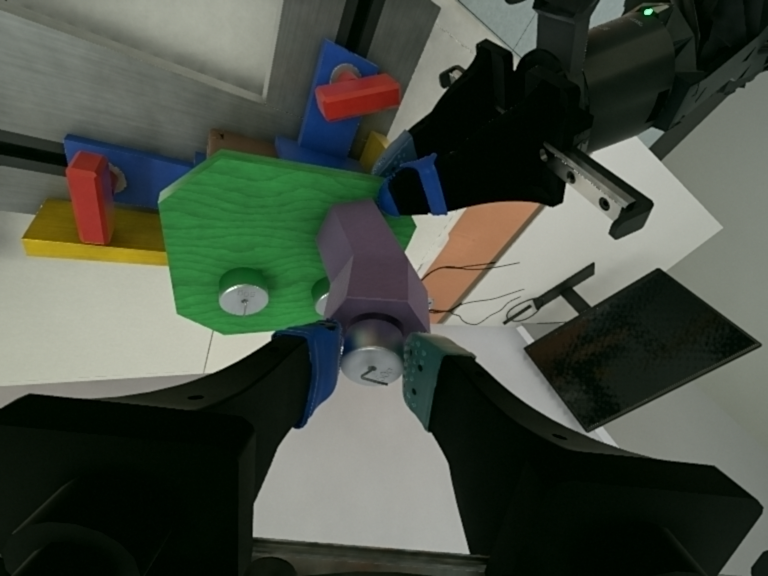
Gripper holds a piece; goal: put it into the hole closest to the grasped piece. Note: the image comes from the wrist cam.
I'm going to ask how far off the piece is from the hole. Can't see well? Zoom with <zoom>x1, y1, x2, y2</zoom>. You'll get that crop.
<zoom>290, 270, 430, 410</zoom>
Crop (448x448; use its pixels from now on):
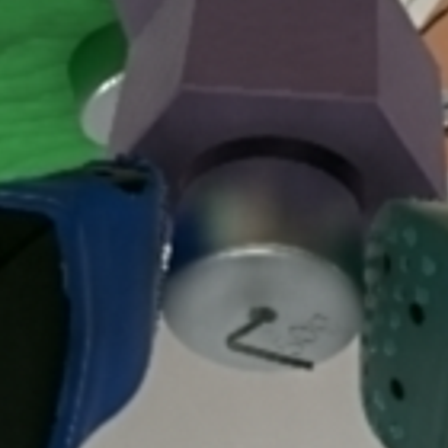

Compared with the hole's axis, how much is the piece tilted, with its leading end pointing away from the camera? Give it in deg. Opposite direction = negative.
8

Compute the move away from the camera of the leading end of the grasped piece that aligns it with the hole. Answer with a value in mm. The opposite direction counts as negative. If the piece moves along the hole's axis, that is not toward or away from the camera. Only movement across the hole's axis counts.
0.3

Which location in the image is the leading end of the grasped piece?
(269, 222)

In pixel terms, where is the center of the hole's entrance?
(274, 195)

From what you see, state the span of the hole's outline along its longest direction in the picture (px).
189 px

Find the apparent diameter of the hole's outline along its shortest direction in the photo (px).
110 px

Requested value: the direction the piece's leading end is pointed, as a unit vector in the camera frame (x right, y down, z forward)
[0.03, -0.62, 0.78]

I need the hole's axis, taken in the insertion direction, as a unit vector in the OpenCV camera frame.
[0.05, -0.72, 0.69]

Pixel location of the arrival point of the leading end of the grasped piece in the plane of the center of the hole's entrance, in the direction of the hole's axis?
(271, 193)
